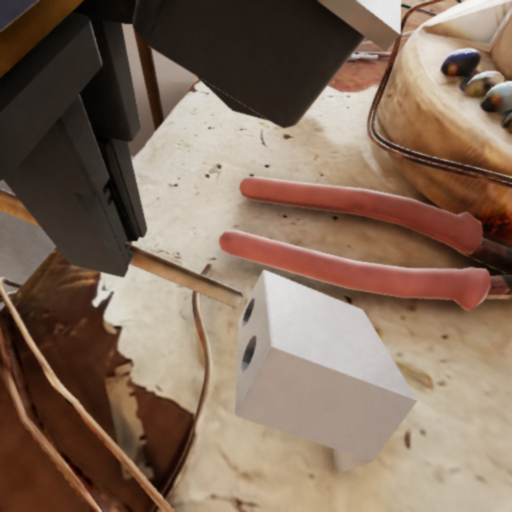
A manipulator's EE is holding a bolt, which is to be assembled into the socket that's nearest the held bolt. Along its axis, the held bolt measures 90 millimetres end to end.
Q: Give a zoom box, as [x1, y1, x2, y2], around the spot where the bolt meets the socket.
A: [140, 190, 310, 360]
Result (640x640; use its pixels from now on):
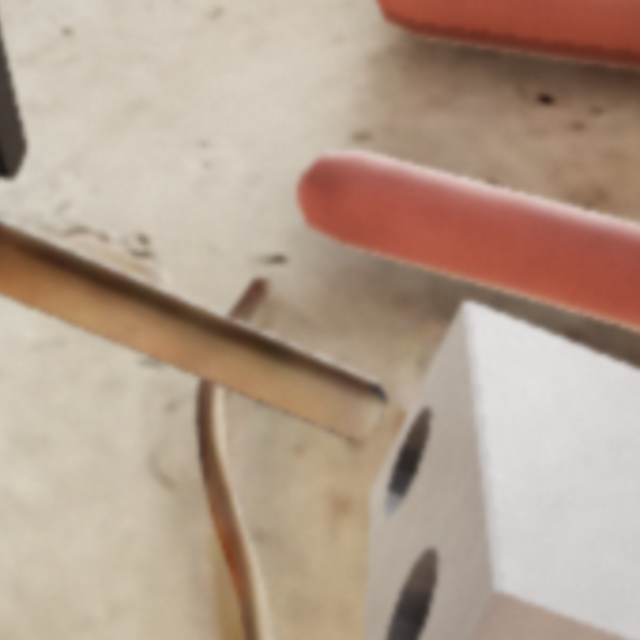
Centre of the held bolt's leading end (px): [376, 416]
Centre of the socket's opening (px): [407, 461]
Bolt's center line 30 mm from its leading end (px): [47, 276]
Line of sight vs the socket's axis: 78.4°
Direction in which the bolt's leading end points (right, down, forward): [0.88, 0.41, 0.25]
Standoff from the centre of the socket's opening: 5 mm
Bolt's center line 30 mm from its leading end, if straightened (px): [44, 287]
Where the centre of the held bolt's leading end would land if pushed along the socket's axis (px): [433, 438]
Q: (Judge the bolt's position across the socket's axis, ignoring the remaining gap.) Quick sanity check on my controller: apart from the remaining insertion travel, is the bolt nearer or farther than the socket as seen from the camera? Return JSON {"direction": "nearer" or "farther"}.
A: {"direction": "nearer"}
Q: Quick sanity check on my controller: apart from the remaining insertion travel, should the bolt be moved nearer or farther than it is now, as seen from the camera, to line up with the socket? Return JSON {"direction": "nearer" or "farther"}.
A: {"direction": "farther"}
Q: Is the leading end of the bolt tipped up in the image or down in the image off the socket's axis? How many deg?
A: Down, 1.7°
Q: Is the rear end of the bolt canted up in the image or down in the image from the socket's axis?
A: Up
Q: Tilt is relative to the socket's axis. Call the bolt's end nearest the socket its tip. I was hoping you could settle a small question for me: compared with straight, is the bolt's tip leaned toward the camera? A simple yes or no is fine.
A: No
